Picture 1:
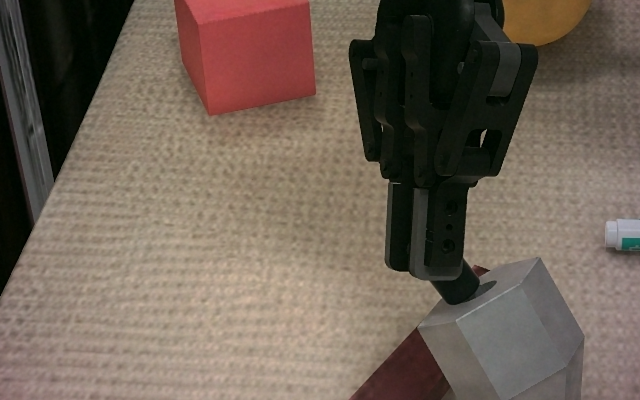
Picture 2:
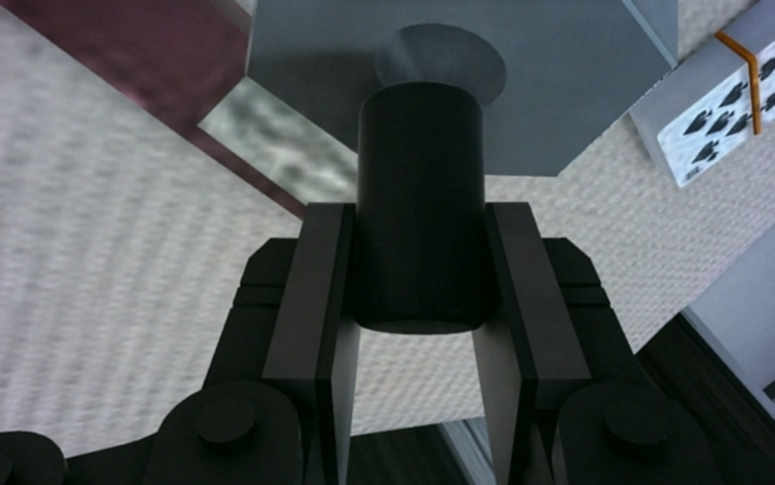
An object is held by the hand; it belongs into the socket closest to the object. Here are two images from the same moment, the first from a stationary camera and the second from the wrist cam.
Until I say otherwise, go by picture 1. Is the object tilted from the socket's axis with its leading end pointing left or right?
Right
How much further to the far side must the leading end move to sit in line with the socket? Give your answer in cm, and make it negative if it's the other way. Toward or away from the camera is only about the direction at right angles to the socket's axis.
-0.03
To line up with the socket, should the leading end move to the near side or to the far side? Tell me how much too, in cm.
0.03 cm to the near side
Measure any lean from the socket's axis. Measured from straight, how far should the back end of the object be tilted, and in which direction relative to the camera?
12°, away from the camera
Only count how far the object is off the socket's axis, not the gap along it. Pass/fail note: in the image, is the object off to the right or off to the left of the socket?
Off to the left
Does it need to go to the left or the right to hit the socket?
right
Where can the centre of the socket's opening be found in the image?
(477, 291)
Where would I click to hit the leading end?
(464, 292)
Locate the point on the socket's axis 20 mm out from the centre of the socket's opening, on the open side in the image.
(455, 251)
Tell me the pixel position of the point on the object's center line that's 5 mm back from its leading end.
(457, 284)
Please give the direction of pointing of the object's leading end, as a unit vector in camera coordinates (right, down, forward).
[0.59, 0.75, 0.30]
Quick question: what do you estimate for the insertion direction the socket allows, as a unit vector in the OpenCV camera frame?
[0.50, 0.86, 0.11]
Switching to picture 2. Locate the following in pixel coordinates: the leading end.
(421, 106)
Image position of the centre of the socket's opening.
(439, 72)
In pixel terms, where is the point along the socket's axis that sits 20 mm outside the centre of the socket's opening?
(415, 197)
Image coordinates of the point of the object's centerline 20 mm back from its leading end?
(419, 241)
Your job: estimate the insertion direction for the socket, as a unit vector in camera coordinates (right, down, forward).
[0.18, -0.89, 0.42]
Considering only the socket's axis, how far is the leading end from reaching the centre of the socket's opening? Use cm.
0.24 cm
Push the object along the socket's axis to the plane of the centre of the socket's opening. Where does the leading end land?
(424, 92)
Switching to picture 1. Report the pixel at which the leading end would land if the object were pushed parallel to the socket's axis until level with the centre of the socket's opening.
(467, 297)
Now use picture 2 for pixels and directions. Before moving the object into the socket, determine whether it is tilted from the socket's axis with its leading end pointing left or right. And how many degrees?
10° left
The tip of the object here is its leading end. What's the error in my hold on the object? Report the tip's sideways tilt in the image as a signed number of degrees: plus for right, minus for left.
-10°
